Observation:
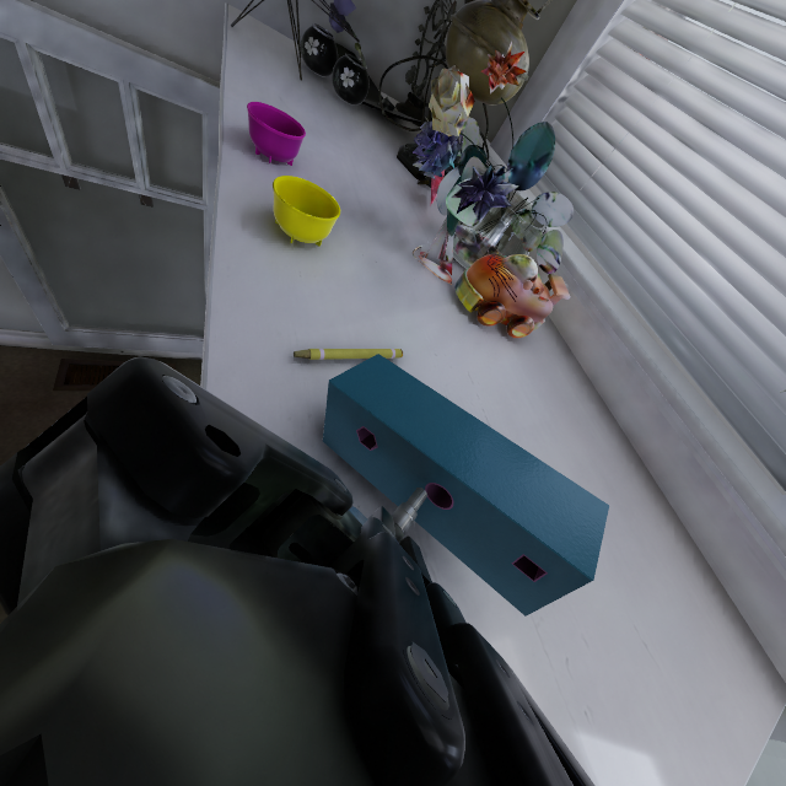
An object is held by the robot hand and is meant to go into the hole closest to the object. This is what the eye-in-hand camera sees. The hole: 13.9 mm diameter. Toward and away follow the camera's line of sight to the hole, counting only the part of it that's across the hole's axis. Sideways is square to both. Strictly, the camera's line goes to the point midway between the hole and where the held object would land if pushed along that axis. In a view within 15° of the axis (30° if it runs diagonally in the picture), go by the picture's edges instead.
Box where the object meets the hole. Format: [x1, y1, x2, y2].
[350, 430, 480, 560]
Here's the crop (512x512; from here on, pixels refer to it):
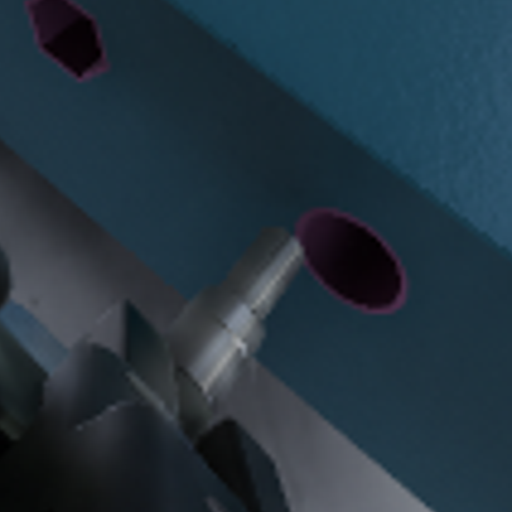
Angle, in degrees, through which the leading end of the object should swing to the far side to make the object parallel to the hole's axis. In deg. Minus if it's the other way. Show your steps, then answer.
If it were straight, the object would be seen about 56° from end-on
It's seen about 60° from end-on
Its rear end leans 60 - 56 = 4° to the far side, so its leading end points to the near side
=> 4
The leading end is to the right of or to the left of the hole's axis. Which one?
left
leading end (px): (284, 244)
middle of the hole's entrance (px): (349, 261)
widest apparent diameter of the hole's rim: 120 px
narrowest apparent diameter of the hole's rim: 67 px
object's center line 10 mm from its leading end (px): (238, 306)
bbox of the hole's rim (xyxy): [301, 214, 401, 308]
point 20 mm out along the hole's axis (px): (257, 379)
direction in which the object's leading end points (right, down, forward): [0.59, -0.51, 0.63]
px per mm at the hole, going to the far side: 4.9
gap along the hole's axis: 5.9 mm
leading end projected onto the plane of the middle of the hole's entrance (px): (311, 213)
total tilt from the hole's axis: 5°
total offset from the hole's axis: 7.3 mm
